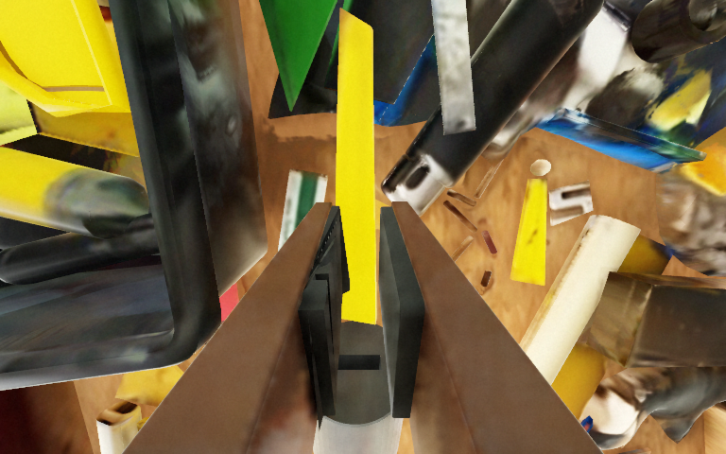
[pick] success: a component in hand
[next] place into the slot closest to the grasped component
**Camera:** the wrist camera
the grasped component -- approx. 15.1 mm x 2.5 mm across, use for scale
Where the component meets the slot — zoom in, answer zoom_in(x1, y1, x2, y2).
zoom_in(230, 200, 450, 420)
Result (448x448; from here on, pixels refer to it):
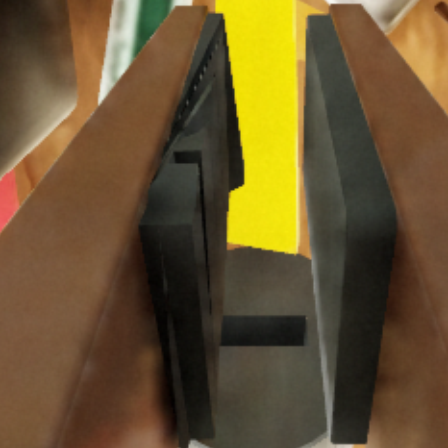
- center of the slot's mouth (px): (257, 330)
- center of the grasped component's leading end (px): (255, 241)
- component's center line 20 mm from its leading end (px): (255, 147)
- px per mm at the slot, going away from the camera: 5.2
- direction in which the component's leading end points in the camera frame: [-0.02, 0.90, 0.43]
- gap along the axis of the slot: 17.7 mm
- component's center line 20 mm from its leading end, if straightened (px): (255, 148)
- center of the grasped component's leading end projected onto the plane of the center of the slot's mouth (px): (255, 308)
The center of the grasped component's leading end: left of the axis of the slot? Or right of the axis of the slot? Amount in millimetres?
left, 0.4 mm
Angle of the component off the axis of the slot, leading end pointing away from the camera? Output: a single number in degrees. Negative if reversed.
-1
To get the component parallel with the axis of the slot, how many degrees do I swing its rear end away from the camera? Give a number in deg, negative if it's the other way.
-1
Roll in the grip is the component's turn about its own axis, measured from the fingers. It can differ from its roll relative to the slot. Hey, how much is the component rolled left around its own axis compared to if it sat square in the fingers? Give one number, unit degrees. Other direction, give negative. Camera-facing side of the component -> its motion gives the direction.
11
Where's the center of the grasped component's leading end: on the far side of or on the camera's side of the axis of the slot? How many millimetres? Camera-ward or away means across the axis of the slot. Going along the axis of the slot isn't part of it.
far side, 4.3 mm
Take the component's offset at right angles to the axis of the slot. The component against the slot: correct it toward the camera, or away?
toward the camera
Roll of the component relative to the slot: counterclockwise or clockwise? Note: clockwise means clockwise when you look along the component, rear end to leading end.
clockwise
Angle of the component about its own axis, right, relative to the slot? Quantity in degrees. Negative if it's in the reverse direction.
-12
